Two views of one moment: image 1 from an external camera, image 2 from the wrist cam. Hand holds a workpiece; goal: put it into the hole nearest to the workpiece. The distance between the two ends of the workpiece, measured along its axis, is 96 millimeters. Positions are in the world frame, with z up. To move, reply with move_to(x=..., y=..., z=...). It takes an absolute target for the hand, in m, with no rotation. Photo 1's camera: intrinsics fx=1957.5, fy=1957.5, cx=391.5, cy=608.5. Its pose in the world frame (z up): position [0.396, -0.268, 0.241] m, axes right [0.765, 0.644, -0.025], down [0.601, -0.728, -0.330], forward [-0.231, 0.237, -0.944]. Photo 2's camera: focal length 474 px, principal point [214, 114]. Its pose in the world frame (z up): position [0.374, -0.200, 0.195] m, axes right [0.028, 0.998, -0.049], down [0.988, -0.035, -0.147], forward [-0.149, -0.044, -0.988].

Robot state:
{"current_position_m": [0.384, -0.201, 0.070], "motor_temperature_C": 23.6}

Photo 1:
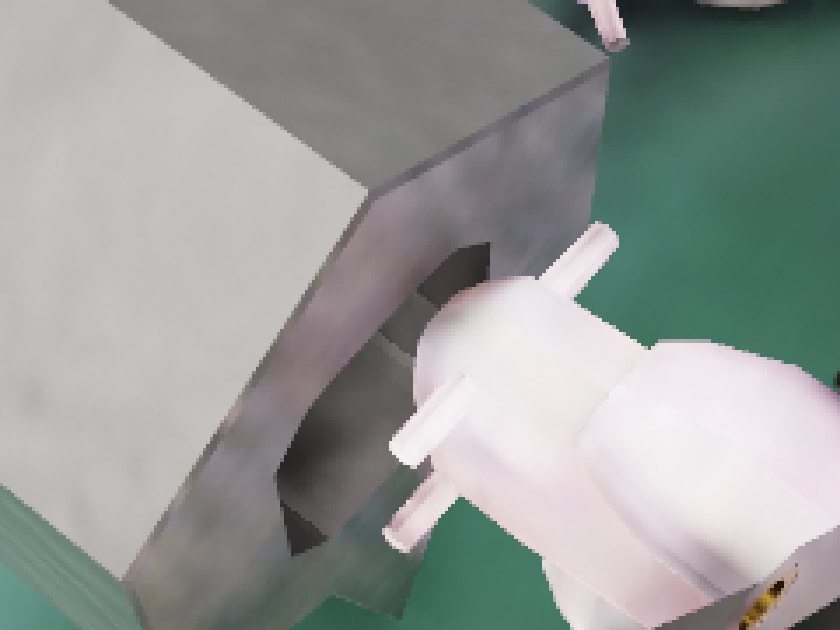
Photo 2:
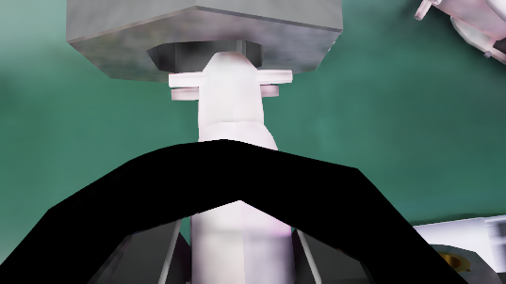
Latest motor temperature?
23.6 C

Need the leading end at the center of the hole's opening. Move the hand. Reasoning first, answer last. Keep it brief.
Now at [0.384, -0.201, 0.070]
Move by [-0.002, -0.005, -0.007]
x: 0.384 - 0.002 = 0.382
y: -0.201 - 0.005 = -0.206
z: 0.070 - 0.007 = 0.063
Answer: move_to(x=0.382, y=-0.206, z=0.063)

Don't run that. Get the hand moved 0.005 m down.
move_to(x=0.384, y=-0.201, z=0.065)
